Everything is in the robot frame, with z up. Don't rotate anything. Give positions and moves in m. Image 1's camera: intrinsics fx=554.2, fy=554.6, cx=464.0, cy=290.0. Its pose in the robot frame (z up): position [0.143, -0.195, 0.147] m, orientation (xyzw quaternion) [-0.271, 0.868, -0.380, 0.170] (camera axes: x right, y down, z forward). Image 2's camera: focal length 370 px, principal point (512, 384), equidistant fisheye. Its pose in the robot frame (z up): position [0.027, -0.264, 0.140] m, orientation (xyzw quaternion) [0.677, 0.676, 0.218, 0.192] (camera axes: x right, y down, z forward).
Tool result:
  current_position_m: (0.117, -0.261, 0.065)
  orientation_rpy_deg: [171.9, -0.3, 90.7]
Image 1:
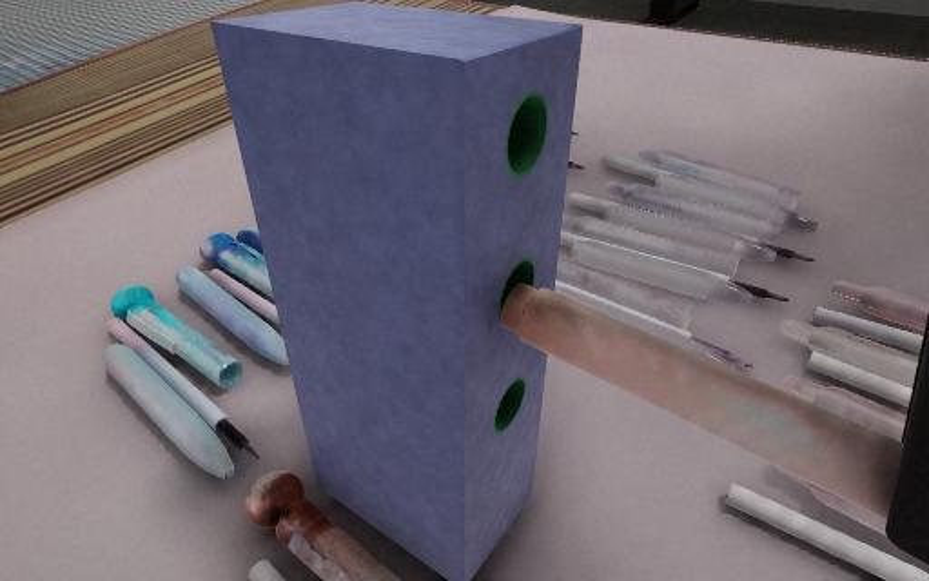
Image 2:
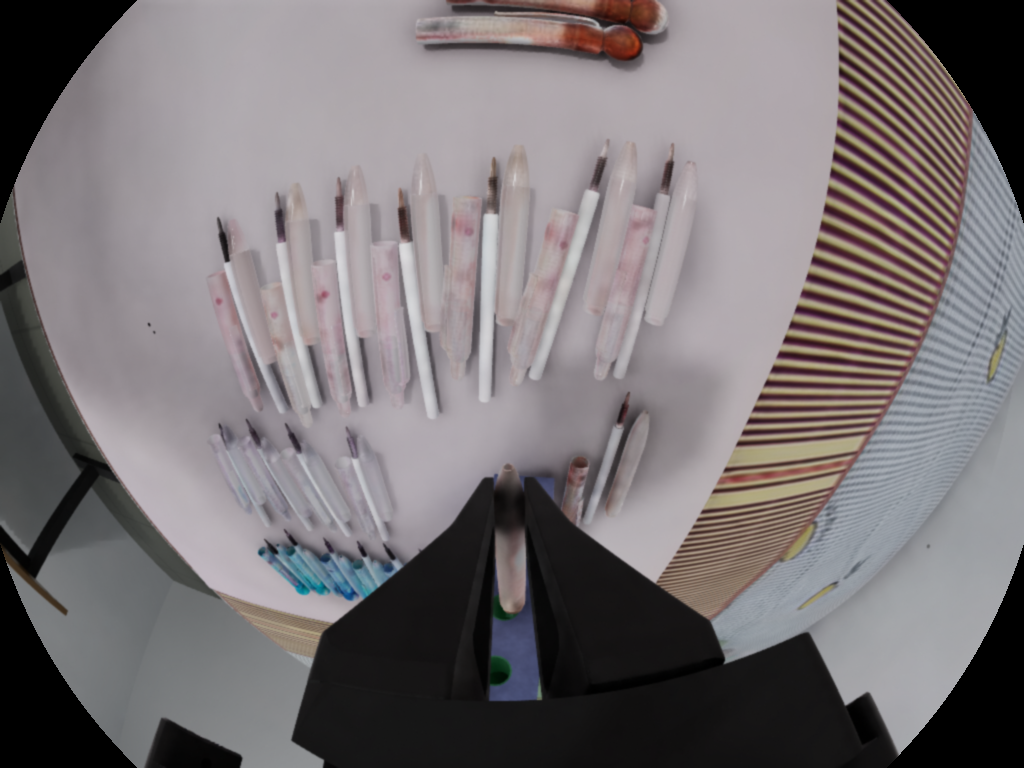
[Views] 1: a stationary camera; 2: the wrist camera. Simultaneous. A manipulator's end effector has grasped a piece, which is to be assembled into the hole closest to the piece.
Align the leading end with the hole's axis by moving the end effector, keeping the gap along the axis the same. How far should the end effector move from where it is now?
(0.000, -0.004, 0.000)
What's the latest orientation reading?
[171.9, -0.3, 90.7]
